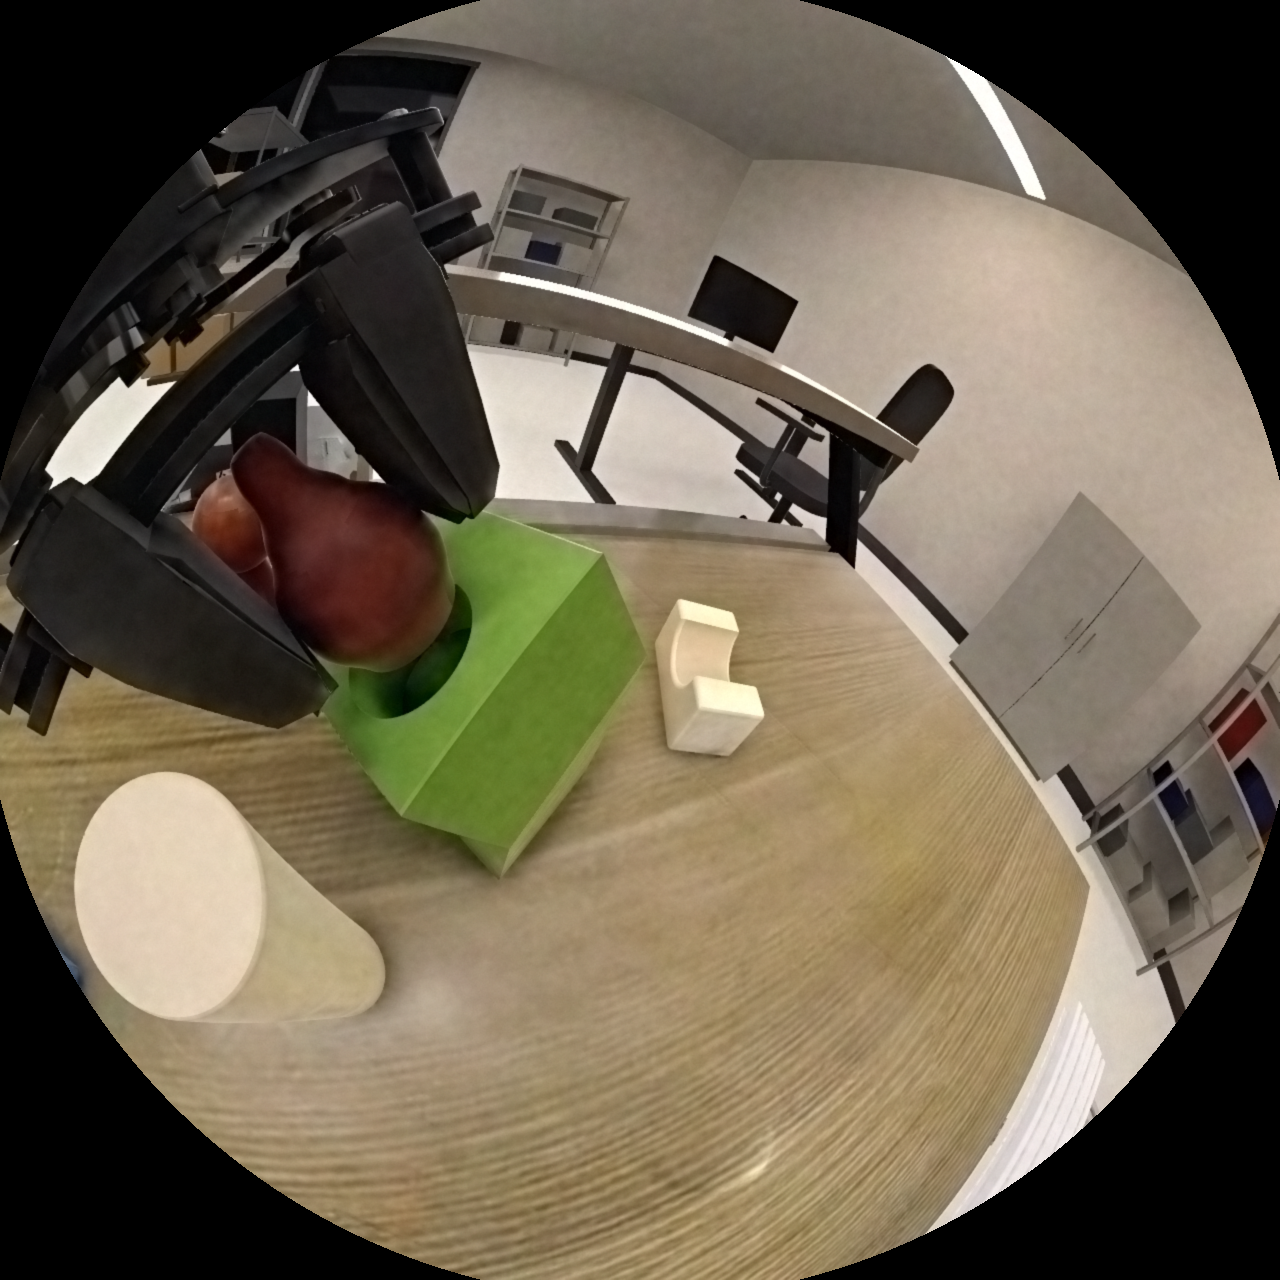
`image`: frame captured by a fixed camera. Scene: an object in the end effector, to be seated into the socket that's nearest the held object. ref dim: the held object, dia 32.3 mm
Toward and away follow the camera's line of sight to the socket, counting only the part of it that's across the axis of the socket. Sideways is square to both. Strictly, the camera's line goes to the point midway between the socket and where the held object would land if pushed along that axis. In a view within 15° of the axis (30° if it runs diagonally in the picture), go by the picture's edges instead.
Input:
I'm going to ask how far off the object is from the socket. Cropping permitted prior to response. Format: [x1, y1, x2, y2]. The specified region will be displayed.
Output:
[120, 330, 560, 770]
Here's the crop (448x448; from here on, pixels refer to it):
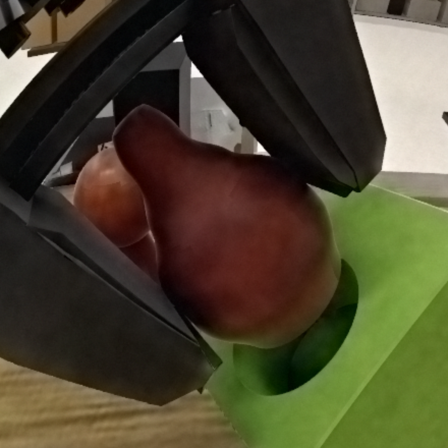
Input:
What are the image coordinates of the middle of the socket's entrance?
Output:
[290, 319]
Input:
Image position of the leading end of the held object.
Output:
[288, 290]
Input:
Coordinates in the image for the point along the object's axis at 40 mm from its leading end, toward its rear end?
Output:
[146, 142]
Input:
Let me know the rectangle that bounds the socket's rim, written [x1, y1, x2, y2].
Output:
[232, 253, 358, 395]
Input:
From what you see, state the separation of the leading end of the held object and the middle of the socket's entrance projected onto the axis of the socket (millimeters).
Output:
5.4 mm
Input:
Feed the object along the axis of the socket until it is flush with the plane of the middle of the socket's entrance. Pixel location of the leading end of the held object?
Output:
[303, 305]
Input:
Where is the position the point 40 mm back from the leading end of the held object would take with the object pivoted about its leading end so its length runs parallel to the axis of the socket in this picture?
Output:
[148, 141]
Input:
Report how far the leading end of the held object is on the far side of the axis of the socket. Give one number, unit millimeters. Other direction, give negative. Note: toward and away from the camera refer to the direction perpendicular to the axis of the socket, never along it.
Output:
-0.3
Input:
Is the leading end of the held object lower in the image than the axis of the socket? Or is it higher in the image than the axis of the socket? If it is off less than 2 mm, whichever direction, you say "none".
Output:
Higher
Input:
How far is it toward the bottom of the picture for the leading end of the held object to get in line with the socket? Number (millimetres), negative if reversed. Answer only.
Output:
4.0
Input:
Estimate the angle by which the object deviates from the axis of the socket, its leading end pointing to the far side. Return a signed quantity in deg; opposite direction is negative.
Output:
-1
